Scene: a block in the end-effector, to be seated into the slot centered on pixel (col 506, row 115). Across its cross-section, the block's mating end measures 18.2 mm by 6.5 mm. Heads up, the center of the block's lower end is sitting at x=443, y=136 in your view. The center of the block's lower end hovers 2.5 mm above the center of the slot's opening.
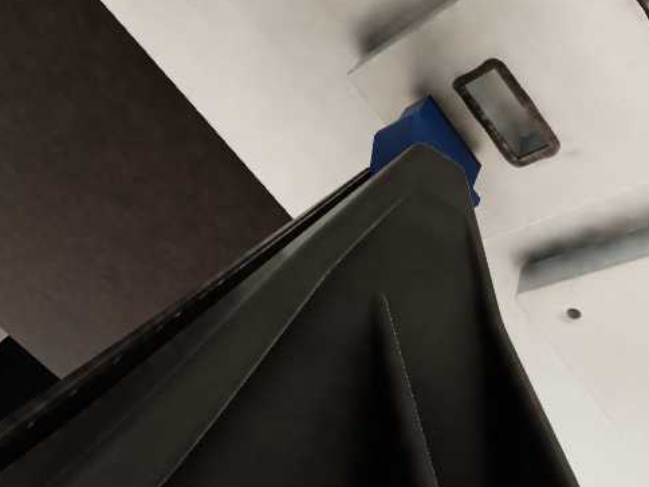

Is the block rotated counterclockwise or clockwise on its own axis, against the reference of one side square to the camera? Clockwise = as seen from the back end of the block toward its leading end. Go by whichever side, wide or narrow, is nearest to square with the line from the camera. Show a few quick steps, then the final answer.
Across its leading end, its midline runs from x=417, y=101 to x=468, y=171
Square to the camera, that would run from x=404, y=115 to x=484, y=158
So it's rolled about 31° clockwise
Final answer: Clockwise
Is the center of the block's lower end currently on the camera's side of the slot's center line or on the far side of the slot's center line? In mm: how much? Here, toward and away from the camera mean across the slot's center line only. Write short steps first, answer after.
Leading end at x=443, y=136, slot at x=506, y=115
Gap along the axis ≈ 2.5 mm
Pushed straight in, it lands at x=447, y=130
Its miss has a component of 36.1 px away from the camera
Scale that way ≈ 4.21 px/mm
Offset = 36.1 / 4.21 = 8.6 mm
Final answer: Far side, 8.6 mm
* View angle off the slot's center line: 31°
